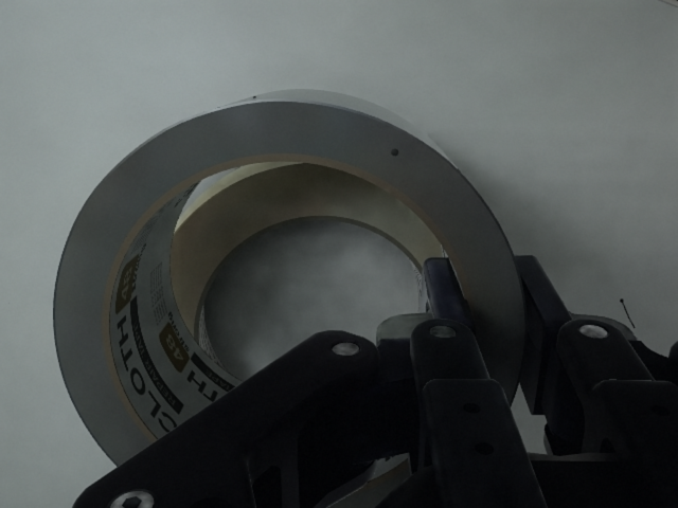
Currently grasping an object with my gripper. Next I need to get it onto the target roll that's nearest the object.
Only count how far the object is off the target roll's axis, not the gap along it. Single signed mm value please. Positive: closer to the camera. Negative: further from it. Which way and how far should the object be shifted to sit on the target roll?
-31.0

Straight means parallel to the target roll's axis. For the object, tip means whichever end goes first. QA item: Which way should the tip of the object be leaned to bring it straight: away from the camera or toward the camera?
The tip should be leaned 2.8° toward the camera.

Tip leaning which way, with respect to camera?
Away from the camera.

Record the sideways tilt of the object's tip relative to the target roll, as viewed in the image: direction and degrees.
Right, 8.2°
